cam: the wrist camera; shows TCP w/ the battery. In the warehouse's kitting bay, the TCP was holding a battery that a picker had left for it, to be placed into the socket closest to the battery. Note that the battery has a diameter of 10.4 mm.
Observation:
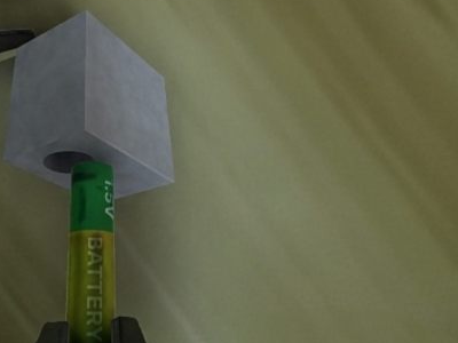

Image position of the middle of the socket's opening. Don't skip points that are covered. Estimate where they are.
(69, 162)
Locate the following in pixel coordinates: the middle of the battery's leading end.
(92, 167)
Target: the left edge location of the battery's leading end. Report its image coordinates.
(71, 167)
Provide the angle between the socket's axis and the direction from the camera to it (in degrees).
65°
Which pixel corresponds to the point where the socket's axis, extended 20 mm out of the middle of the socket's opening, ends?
(66, 244)
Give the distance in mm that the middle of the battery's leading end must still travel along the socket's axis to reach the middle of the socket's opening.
2 mm
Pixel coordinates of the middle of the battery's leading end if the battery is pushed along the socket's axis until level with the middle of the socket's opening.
(92, 160)
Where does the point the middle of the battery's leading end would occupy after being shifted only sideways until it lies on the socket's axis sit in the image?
(69, 170)
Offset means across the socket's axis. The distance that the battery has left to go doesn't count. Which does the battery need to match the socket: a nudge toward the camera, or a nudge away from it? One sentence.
It needs a nudge away from the camera.
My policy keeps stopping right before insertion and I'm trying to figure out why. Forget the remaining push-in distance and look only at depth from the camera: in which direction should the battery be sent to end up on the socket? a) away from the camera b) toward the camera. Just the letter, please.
a
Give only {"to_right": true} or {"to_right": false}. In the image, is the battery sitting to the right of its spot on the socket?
{"to_right": true}
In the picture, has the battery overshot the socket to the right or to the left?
It has overshot to the right.
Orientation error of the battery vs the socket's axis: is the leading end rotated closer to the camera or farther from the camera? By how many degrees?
closer, 4°
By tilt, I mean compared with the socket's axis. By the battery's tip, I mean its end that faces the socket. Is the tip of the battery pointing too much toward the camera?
Yes
